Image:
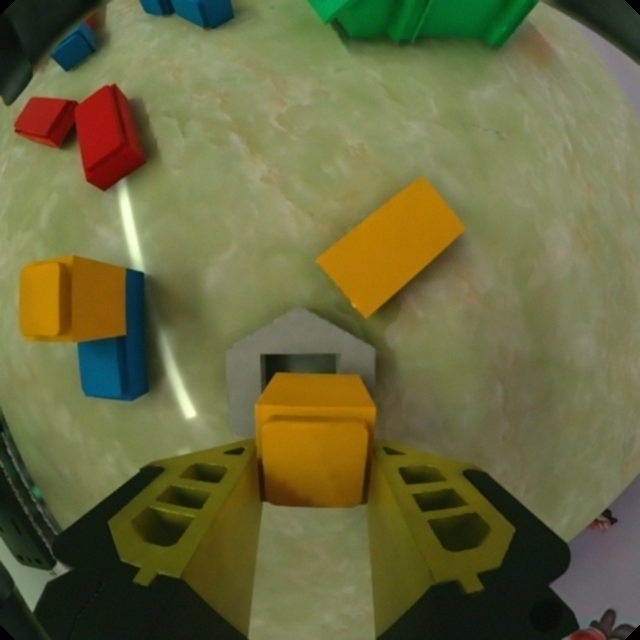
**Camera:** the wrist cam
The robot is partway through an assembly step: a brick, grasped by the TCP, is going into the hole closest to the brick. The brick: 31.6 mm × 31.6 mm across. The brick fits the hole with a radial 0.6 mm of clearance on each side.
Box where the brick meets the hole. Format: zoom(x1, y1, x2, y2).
zoom(190, 340, 400, 550)
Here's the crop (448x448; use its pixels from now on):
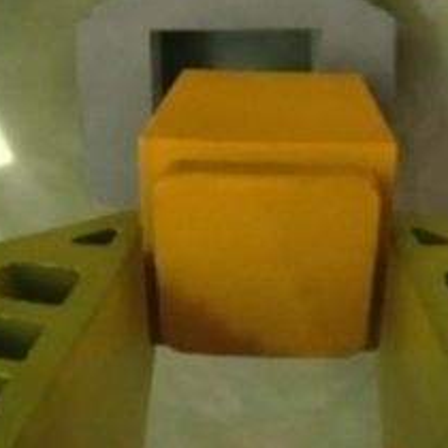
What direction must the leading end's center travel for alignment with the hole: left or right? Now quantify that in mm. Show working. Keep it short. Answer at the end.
Leading end at (269, 155), hole at (236, 112)
Gap along the axis ≈ 8.3 mm
Pushed straight in, it lands at (267, 141)
Its miss has a component of 29.2 px right
Scale that way ≈ 5.17 px/mm
Offset = 29.2 / 5.17 = 5.6 mm
Final answer: 5.6 mm left
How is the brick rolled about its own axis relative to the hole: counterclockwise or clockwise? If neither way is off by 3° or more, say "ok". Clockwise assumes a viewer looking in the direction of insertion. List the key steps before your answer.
Across its leading end, its midline runs from (183, 152) to (355, 156)
Matched to the hole, that would run from (183, 154) to (356, 154)
So it's rolled about 2° clockwise
Final answer: ok
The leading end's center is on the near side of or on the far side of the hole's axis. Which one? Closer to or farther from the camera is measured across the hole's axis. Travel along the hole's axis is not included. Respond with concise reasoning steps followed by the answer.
Leading end at (269, 155), hole at (236, 112)
Gap along the axis ≈ 8.3 mm
Pushed straight in, it lands at (267, 141)
Its miss has a component of 30.8 px to the far side
Scale that way ≈ 4.89 px/mm
Offset = 30.8 / 4.89 = 6.3 mm
Final answer: Far side
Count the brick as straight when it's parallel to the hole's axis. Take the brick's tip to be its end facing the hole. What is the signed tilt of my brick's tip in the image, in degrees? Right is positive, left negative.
3°
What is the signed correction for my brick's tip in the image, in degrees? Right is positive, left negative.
-3°
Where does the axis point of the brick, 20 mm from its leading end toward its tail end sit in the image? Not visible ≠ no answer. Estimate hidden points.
(267, 199)
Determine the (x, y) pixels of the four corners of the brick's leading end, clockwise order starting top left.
(183, 69), (360, 73), (351, 232), (184, 228)
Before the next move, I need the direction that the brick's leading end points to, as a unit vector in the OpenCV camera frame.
[0.00, -0.05, 1.00]
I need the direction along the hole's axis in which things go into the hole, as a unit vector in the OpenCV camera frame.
[-0.06, -0.03, 1.00]
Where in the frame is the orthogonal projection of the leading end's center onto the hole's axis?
(236, 125)
